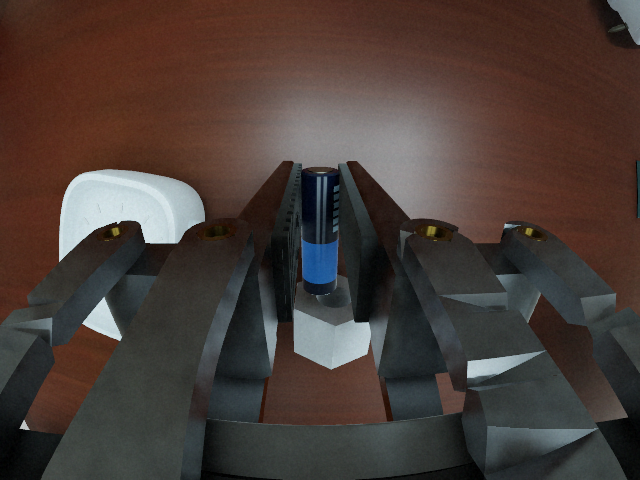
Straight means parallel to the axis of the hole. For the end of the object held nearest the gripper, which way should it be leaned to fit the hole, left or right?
right
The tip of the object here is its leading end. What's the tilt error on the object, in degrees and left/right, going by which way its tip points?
2.2° right
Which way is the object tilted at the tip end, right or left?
Right
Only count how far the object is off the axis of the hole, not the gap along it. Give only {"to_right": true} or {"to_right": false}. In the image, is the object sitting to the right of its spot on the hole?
{"to_right": false}
